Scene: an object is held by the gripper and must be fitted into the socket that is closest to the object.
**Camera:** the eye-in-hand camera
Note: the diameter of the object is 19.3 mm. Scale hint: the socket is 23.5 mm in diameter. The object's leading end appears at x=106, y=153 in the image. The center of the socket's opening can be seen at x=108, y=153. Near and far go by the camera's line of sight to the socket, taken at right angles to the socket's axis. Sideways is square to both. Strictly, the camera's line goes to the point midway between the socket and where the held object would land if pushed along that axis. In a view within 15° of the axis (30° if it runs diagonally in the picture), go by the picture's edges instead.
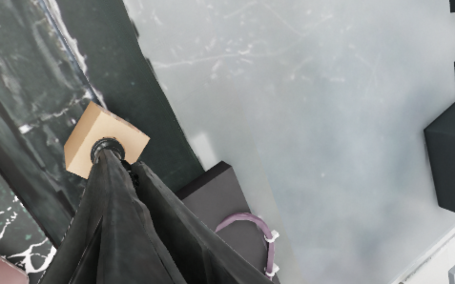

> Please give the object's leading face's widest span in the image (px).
34
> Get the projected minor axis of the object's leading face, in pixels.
31
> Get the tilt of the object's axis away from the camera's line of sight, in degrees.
24.2
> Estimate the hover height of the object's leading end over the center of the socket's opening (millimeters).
17.7
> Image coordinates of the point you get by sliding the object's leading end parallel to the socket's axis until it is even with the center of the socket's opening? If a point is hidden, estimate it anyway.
x=101, y=143
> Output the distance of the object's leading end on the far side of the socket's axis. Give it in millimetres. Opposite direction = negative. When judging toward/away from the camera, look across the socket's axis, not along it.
-8.3
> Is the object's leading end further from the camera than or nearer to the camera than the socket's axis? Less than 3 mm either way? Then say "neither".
nearer
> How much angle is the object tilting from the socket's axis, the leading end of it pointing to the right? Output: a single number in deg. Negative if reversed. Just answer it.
-0.4
